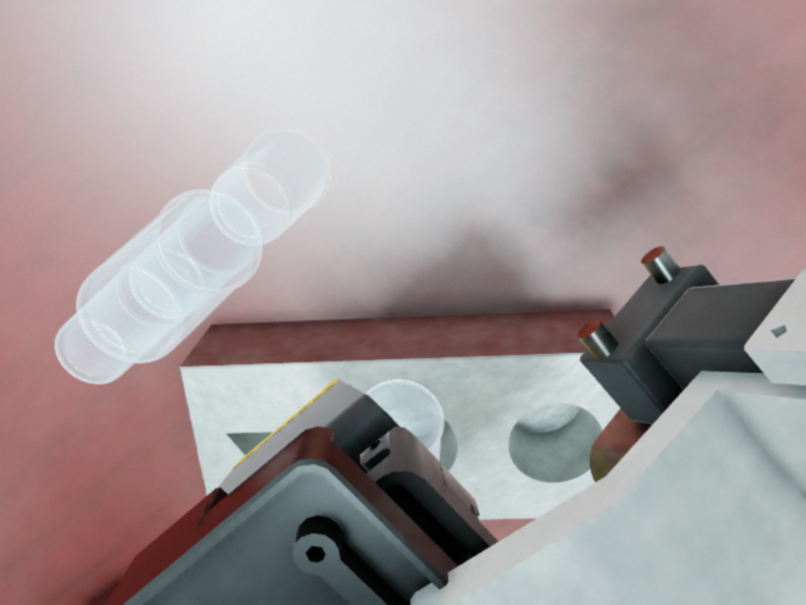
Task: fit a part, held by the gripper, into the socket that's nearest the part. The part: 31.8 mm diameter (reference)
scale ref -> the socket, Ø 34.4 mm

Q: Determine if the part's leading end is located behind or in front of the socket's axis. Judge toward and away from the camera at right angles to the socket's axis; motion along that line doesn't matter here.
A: In front
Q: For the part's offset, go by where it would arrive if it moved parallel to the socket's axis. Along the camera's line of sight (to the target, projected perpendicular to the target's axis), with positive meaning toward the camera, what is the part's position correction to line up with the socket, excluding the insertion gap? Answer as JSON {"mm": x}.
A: {"mm": -14.3}
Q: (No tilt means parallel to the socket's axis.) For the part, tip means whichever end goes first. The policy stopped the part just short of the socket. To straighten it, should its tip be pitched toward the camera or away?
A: Its tip should be pitched toward the camera.
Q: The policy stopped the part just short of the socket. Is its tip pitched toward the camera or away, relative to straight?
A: Its tip is pitched away from the camera.
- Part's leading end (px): (398, 421)
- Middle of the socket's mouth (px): (410, 447)
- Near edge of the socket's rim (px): (413, 407)
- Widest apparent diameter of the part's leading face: 91 px
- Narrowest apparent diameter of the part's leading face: 84 px
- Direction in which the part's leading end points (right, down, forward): [0.03, -0.24, 0.97]
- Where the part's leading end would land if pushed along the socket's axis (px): (399, 413)
